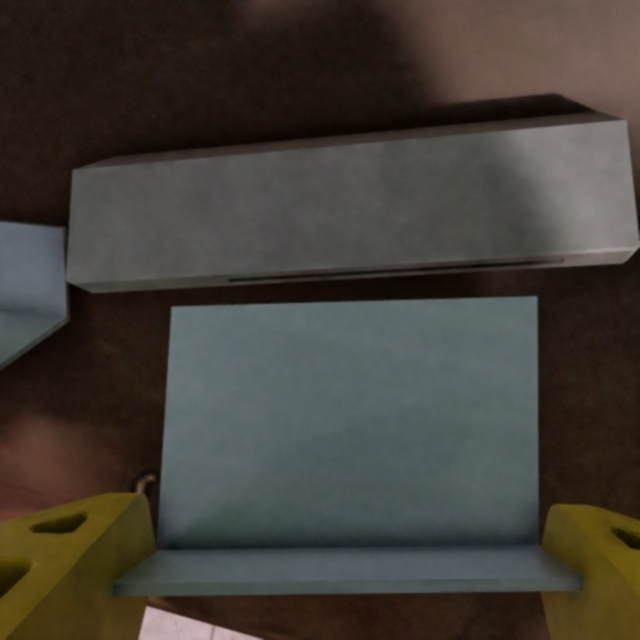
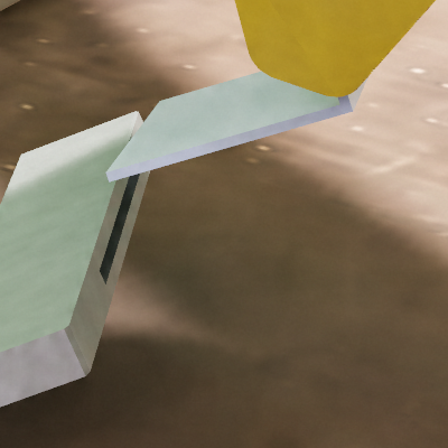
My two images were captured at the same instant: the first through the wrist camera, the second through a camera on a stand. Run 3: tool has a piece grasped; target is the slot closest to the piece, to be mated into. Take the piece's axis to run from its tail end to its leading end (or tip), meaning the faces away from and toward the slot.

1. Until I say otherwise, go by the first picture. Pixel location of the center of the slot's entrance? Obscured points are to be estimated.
(388, 271)
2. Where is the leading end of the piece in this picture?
(352, 302)
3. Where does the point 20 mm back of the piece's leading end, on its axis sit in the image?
(356, 434)
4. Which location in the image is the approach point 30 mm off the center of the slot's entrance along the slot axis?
(393, 449)
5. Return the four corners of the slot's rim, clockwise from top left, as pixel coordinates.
(224, 278), (564, 259), (562, 263), (228, 282)
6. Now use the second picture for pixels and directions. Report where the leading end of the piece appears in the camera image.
(135, 139)
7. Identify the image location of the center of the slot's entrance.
(123, 211)
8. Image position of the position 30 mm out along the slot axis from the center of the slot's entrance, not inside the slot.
(299, 146)
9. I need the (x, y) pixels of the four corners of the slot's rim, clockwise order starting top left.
(139, 145), (144, 158), (105, 284), (99, 270)
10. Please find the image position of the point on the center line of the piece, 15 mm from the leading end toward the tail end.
(227, 111)
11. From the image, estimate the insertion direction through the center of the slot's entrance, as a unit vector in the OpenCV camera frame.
[-0.92, 0.35, 0.21]
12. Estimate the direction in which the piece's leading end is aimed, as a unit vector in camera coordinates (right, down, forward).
[-0.94, 0.28, 0.19]
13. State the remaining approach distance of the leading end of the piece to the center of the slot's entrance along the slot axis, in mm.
7.7 mm
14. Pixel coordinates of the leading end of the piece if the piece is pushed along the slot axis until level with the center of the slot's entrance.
(90, 156)
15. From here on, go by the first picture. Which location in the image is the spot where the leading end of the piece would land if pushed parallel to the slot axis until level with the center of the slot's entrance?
(351, 254)
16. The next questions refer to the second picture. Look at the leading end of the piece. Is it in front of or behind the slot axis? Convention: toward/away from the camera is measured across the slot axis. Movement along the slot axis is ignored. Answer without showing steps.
In front
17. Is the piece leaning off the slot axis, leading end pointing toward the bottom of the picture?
No
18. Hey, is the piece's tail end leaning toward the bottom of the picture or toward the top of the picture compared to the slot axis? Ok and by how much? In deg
4° down
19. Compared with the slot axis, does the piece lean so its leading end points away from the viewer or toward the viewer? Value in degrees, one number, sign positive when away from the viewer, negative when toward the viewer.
-1
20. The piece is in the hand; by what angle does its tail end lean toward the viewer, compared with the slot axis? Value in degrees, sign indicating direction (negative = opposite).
-1
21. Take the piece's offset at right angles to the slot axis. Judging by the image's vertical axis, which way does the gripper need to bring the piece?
Down
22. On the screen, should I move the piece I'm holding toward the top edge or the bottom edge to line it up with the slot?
bottom
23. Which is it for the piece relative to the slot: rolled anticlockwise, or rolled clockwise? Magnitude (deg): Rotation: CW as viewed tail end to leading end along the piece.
8° clockwise
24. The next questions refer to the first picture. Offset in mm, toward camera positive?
11.1 mm
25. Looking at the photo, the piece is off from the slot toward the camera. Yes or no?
Yes
